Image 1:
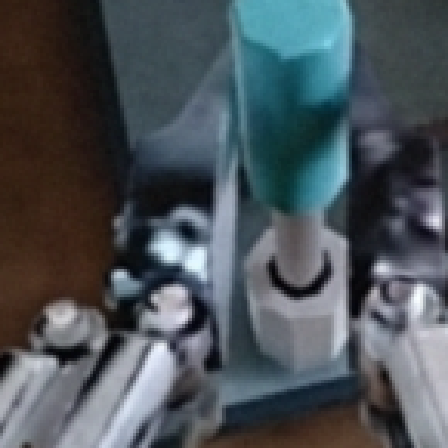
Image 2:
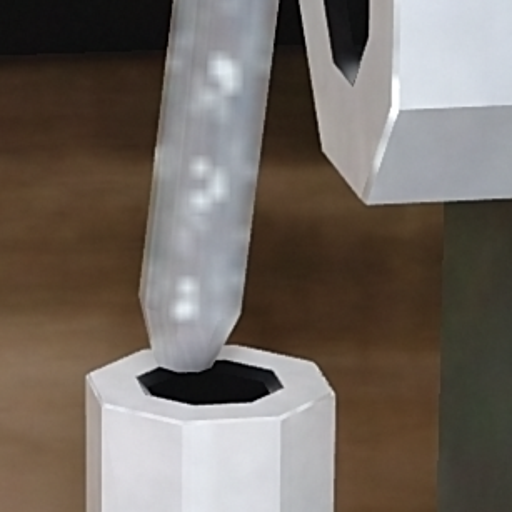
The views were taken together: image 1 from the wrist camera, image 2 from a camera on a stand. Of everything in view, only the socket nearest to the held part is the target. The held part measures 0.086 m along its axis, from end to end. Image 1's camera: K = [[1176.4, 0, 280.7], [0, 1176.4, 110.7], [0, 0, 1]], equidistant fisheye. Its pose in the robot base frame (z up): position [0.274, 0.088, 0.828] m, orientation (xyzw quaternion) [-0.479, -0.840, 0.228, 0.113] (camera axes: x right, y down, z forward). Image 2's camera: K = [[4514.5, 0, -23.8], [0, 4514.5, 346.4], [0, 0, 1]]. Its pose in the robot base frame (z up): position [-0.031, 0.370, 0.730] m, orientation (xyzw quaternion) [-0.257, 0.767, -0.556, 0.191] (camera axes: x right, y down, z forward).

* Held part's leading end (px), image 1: (299, 277)
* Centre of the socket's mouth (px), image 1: (299, 269)
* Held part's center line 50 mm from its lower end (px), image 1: (295, 144)
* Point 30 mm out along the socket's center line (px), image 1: (297, 210)
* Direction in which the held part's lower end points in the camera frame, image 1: [0.03, 0.58, 0.81]
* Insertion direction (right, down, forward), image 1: [0.03, 0.49, 0.87]
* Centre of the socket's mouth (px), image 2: (209, 382)
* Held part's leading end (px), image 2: (182, 364)
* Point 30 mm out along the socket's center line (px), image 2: (212, 71)
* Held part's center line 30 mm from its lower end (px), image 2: (219, 55)
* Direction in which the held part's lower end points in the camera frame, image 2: [-0.10, 0.94, 0.31]
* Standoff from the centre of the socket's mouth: 1.7 mm
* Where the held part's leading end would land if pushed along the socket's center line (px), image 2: (182, 381)
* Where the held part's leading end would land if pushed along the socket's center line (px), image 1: (300, 280)
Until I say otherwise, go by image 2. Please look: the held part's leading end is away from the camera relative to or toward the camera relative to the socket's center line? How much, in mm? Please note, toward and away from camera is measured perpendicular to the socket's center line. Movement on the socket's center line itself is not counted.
Away, 0.1 mm
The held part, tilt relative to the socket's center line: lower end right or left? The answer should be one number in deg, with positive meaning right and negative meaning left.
-6
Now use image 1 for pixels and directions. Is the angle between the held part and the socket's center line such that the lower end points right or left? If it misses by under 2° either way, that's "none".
none
